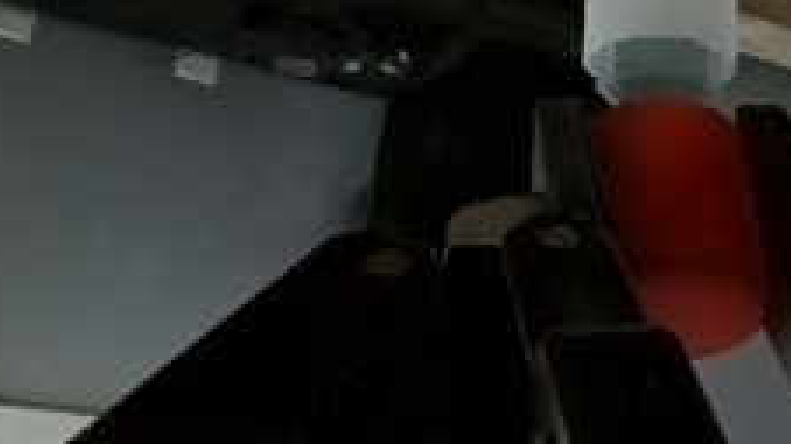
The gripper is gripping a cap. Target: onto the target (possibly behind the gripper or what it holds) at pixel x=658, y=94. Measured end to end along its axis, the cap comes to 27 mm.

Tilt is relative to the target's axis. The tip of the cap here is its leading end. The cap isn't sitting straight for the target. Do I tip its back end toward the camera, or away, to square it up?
Away
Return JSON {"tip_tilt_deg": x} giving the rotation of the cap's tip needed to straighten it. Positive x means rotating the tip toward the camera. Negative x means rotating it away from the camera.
{"tip_tilt_deg": 19}
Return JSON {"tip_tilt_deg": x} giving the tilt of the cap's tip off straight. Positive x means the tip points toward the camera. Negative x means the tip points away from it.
{"tip_tilt_deg": -19}
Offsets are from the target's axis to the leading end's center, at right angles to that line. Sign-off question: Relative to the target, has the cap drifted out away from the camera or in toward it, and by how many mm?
In toward the camera, 2.4 mm
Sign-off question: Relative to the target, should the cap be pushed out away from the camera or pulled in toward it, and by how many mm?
Out away from the camera, 2.4 mm
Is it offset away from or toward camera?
Toward
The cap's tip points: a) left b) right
a
